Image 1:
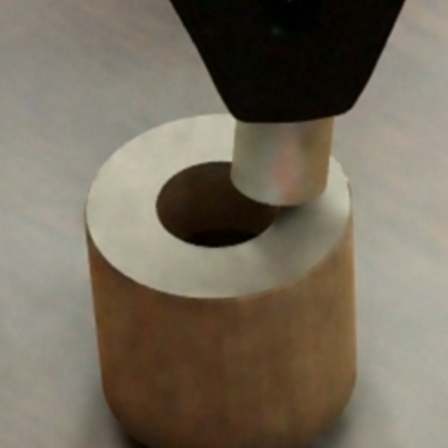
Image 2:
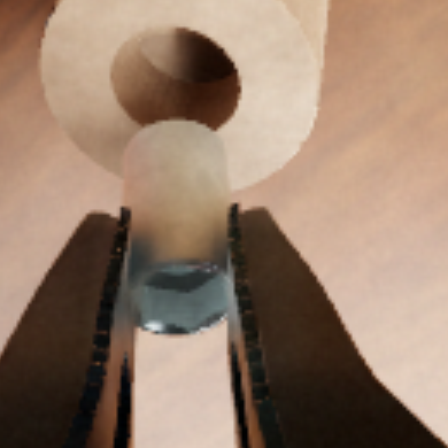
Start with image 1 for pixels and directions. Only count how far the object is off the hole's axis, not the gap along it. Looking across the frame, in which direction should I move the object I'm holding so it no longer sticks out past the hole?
To the left.
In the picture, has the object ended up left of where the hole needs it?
No
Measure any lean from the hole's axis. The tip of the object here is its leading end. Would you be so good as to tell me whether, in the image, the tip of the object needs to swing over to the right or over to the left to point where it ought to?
It needs to swing 8° over to the right.
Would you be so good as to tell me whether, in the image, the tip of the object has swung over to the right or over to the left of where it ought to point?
It has swung 8° over to the left.
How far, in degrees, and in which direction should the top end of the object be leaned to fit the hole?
8° to the left
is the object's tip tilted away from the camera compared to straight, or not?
no
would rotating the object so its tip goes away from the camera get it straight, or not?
yes
